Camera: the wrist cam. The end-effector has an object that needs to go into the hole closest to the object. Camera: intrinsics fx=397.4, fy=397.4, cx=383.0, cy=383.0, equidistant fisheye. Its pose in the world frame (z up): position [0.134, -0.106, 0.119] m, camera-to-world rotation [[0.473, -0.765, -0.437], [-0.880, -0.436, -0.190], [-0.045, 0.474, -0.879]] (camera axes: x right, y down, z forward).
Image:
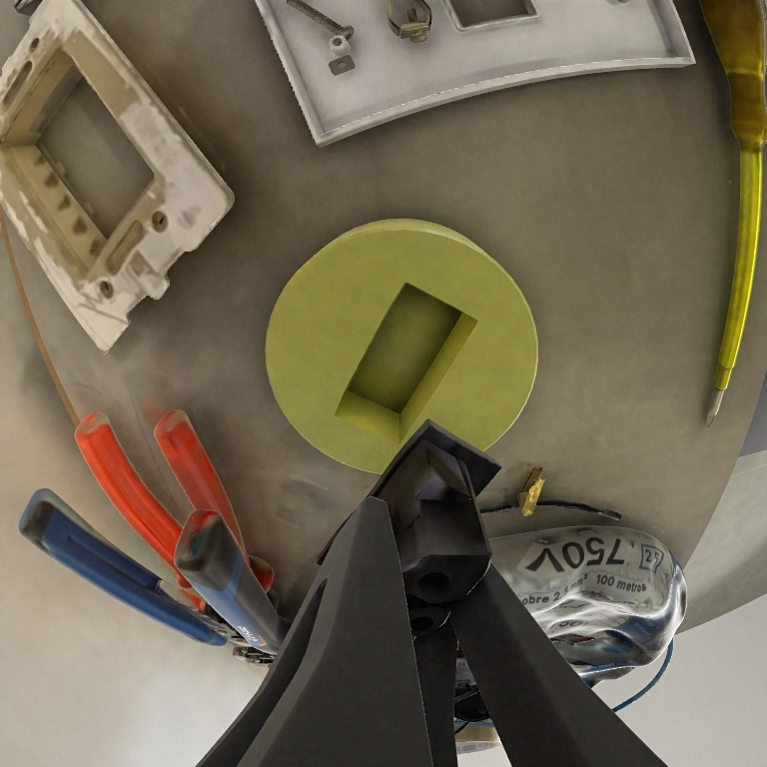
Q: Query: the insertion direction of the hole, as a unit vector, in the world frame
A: [0.00, 0.00, -1.00]
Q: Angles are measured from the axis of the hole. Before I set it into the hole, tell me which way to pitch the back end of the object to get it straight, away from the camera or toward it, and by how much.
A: Away from the camera by 8°
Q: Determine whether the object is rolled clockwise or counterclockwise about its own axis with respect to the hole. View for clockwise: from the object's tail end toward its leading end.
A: clockwise
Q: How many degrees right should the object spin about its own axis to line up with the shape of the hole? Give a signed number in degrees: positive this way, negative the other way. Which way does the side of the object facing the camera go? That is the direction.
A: -7
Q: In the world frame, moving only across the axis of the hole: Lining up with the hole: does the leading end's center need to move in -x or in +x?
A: +x
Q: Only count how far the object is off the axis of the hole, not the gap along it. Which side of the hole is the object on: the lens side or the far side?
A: the far side
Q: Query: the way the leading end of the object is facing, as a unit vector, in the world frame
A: [-0.17, 0.03, -0.99]
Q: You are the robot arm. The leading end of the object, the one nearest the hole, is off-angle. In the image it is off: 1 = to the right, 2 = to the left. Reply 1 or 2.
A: 2
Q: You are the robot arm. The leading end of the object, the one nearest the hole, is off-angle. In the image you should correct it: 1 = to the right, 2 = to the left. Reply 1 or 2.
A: 1
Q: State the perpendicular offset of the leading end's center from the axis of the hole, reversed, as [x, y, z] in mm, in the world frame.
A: [11.4, 7.3, 0.0]
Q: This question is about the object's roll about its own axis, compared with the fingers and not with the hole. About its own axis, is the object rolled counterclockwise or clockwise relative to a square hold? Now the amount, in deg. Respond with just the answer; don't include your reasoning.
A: 7 deg clockwise
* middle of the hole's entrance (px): (401, 370)
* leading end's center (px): (403, 513)
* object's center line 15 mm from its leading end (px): (411, 566)
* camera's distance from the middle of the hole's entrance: 10.5 cm
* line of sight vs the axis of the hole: 26 deg
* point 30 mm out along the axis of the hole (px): (400, 438)
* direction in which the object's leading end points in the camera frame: [-0.06, -0.35, 0.93]
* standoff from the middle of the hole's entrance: 37.7 mm
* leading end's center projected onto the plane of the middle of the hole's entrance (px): (404, 413)
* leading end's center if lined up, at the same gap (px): (400, 463)
